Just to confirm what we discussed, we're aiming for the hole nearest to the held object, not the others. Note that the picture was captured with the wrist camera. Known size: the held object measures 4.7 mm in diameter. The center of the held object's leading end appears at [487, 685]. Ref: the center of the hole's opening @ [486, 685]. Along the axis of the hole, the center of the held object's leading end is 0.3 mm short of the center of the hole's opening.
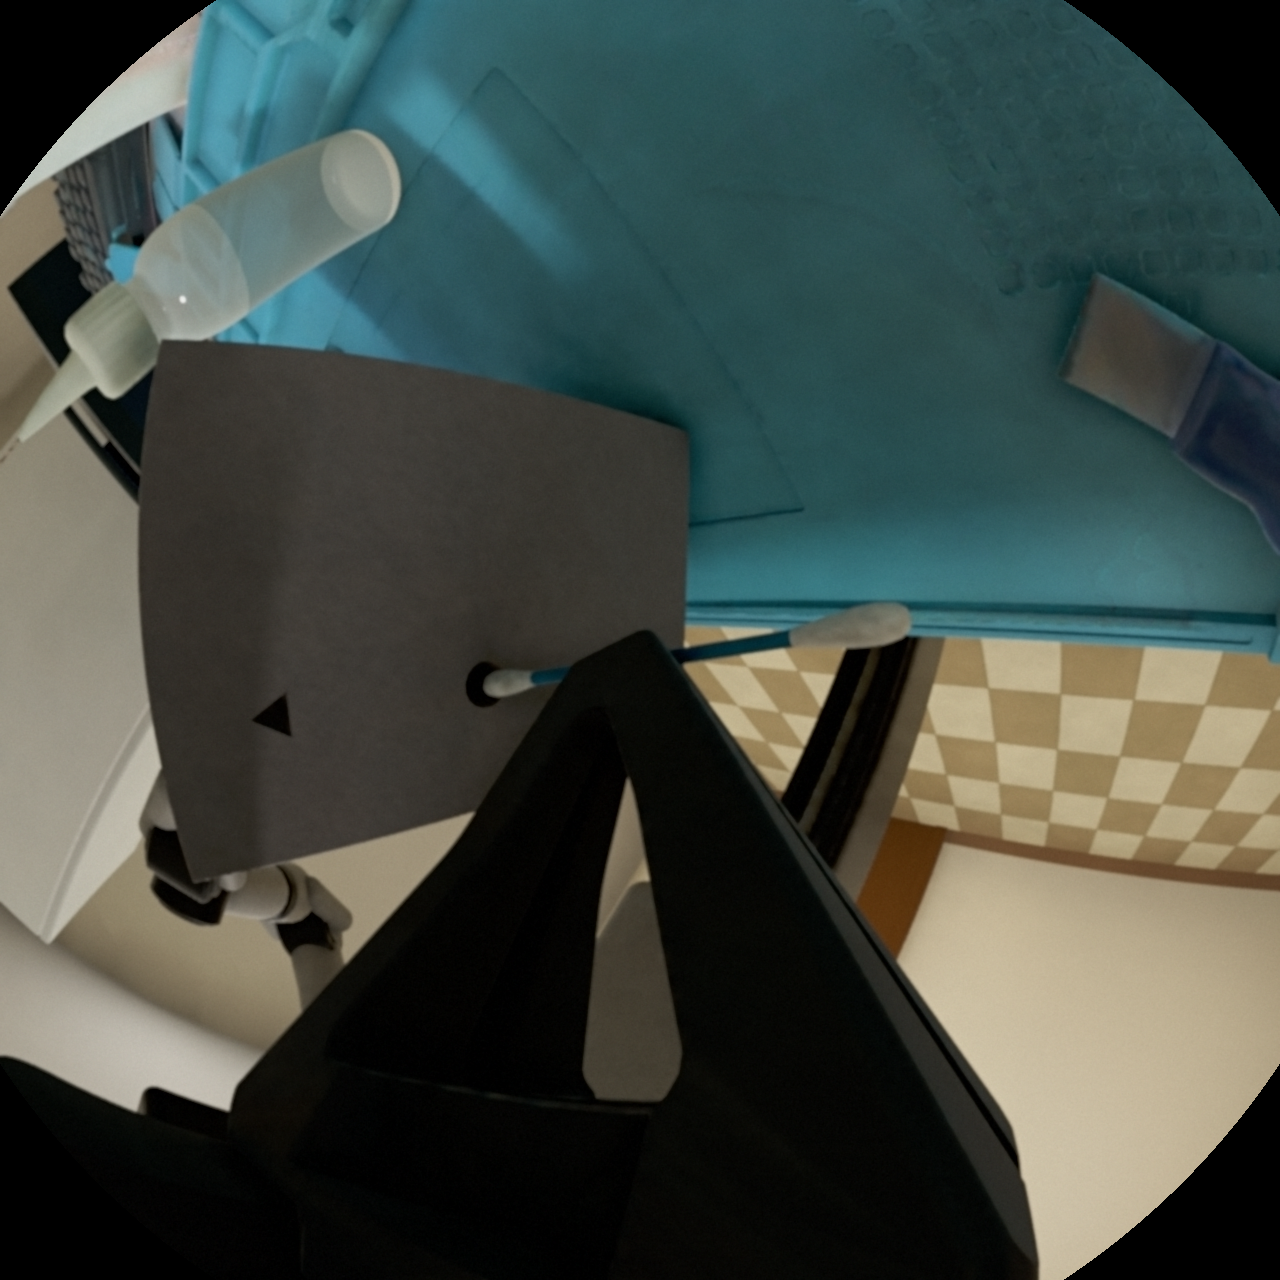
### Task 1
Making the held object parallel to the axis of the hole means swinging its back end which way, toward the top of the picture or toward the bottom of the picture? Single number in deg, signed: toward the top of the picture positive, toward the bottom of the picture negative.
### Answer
-16

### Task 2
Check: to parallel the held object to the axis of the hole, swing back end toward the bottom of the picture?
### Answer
yes

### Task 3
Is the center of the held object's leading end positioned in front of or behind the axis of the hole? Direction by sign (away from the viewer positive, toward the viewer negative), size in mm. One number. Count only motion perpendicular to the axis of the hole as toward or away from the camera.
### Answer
0.2
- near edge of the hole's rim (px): [466, 677]
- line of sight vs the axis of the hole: 32°
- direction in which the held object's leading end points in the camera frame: [-0.78, 0.15, 0.61]
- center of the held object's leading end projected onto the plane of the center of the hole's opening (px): [487, 685]
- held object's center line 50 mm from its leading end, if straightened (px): [693, 754]
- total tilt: 16°
